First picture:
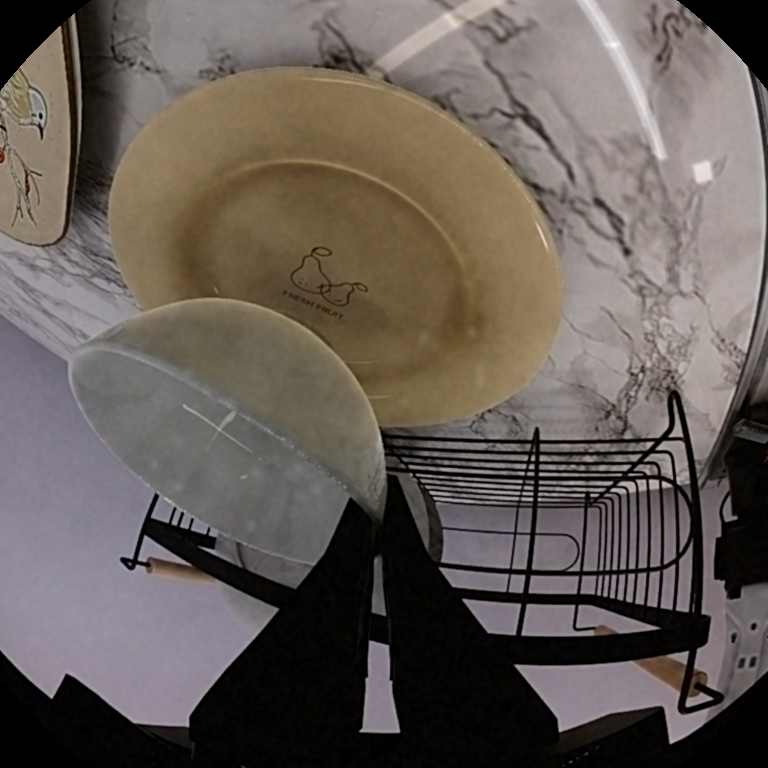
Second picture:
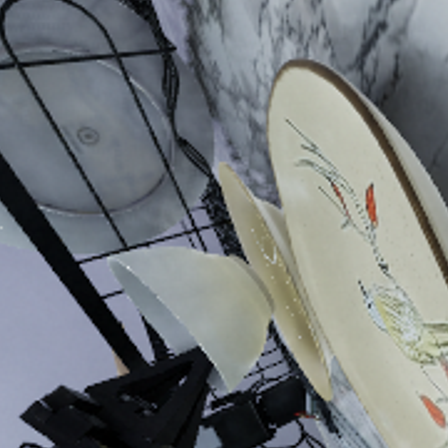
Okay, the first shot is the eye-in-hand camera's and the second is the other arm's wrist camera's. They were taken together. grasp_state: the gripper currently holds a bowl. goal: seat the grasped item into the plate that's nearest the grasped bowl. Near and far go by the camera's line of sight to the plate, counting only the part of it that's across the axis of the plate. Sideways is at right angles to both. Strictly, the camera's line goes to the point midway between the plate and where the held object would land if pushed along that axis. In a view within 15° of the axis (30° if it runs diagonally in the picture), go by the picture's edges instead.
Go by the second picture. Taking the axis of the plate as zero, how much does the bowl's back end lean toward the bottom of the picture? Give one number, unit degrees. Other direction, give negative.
12
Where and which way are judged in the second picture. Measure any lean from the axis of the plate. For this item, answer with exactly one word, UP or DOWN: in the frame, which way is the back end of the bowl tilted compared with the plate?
DOWN
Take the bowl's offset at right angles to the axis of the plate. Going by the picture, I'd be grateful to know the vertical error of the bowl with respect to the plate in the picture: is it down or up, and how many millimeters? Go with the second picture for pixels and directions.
Up, 10.1 mm
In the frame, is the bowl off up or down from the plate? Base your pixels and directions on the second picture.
up
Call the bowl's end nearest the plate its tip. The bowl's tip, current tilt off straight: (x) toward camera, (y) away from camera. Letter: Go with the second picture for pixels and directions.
y
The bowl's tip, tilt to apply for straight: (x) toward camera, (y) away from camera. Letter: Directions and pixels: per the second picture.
x
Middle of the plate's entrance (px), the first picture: (304, 327)
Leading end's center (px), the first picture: (285, 360)
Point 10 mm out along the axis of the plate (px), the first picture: (296, 347)
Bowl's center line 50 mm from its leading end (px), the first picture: (227, 456)
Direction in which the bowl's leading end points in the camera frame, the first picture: [0.22, -0.68, 0.70]
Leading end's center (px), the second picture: (252, 284)
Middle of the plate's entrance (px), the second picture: (274, 291)
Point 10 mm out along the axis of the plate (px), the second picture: (261, 295)
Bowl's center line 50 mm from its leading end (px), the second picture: (190, 319)
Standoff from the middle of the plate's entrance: 12.5 mm
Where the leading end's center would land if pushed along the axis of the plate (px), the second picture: (269, 279)
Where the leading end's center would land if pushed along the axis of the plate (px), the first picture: (295, 337)
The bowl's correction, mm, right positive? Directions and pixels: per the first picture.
1.9 mm
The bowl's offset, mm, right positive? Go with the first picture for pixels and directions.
-1.9 mm
